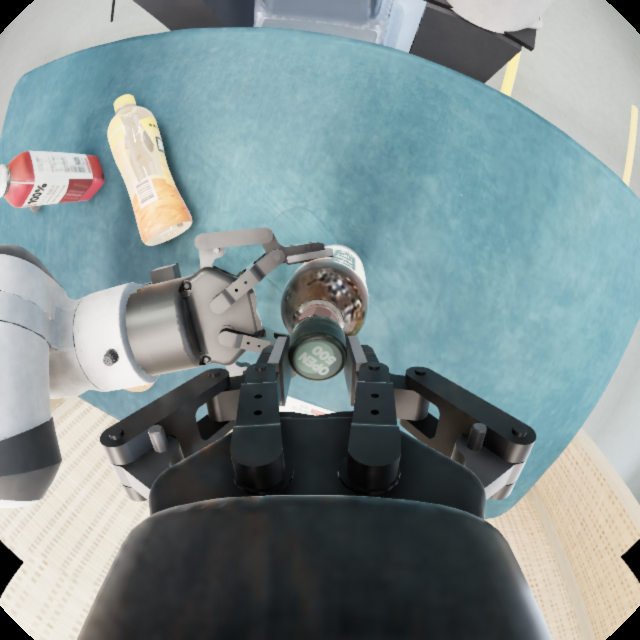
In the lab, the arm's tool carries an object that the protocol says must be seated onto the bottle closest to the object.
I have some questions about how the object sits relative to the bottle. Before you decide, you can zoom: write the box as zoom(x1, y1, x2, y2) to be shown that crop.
zoom(260, 300, 360, 400)
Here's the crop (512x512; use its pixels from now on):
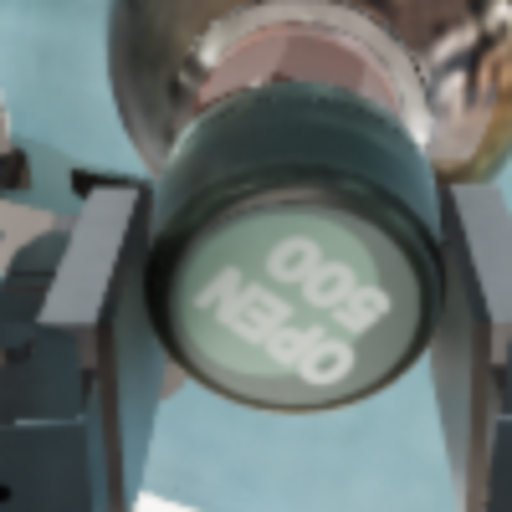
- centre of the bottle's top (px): (284, 177)
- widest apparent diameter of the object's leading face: 277 px
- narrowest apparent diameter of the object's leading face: 233 px
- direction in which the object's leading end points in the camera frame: [0.00, -0.48, 0.88]
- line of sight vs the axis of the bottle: 24°
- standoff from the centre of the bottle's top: 7.0 mm
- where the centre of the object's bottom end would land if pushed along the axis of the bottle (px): (303, 177)
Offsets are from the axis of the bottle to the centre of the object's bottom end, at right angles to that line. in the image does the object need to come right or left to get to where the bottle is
left
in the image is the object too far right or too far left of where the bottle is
too far right
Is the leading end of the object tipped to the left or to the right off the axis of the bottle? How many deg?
left, 8°
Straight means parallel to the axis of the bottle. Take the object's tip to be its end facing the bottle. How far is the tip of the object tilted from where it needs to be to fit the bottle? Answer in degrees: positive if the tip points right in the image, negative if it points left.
-8°
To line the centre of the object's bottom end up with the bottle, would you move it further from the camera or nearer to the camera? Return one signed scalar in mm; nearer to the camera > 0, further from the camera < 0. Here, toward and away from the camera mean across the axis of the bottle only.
-0.7
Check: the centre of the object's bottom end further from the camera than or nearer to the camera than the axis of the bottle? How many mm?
nearer, 0.7 mm
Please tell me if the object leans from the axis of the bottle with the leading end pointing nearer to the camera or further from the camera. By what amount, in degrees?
nearer, 7°
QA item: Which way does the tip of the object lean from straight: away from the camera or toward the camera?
The tip leans 7° toward the camera.
